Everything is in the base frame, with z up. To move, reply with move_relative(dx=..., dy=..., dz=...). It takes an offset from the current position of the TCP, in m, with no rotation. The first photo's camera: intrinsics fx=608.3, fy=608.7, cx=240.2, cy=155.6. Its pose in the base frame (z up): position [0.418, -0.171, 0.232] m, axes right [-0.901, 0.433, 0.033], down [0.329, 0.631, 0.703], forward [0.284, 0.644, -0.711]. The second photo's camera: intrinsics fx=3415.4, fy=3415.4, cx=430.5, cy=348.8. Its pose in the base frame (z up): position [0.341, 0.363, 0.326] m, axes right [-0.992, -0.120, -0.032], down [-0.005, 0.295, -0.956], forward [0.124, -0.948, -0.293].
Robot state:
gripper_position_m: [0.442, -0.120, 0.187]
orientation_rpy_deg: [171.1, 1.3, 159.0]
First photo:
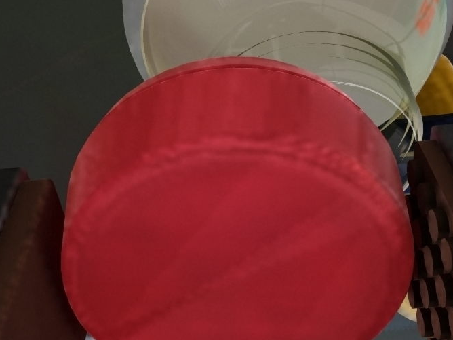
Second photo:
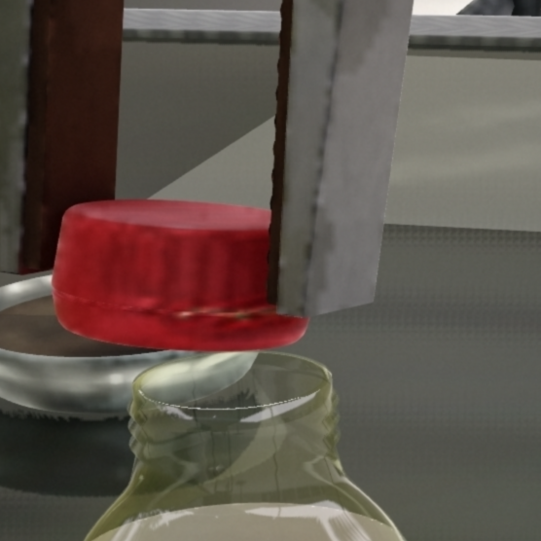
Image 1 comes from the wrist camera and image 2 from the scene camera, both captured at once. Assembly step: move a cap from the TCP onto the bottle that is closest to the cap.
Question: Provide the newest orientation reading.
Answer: [171.1, 1.3, 159.0]

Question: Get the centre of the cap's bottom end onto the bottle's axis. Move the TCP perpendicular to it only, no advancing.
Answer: move_relative(dx=-0.009, dy=0.007, dz=0.000)
